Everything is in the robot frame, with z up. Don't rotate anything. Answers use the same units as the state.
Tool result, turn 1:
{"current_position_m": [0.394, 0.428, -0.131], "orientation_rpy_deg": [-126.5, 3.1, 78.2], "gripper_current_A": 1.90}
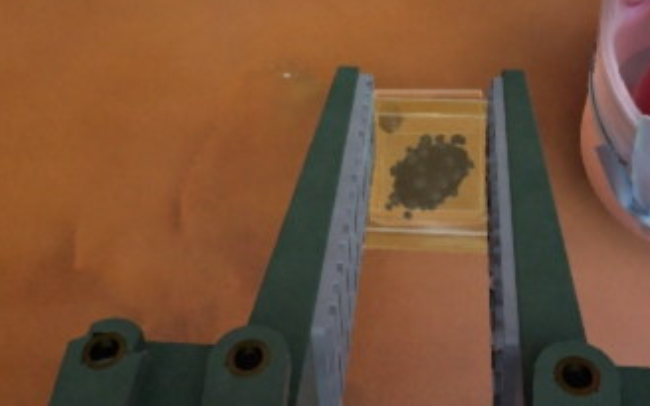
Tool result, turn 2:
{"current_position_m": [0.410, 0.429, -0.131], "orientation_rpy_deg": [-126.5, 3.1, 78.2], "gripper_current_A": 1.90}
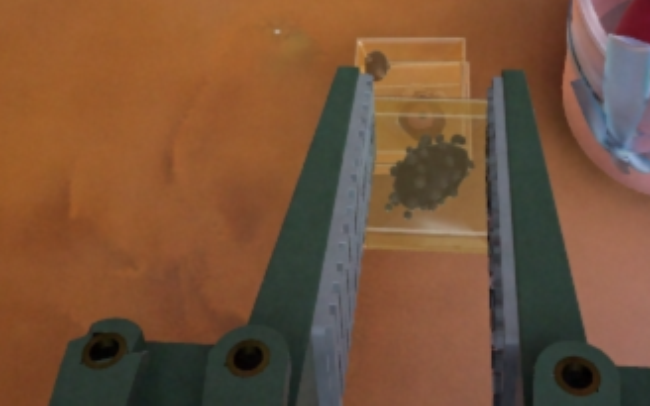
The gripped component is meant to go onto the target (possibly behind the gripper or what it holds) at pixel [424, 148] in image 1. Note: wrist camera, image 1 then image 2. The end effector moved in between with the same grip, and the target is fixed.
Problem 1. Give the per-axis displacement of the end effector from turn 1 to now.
[0.016, 0.001, 0.000]
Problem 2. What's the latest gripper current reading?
1.90 A
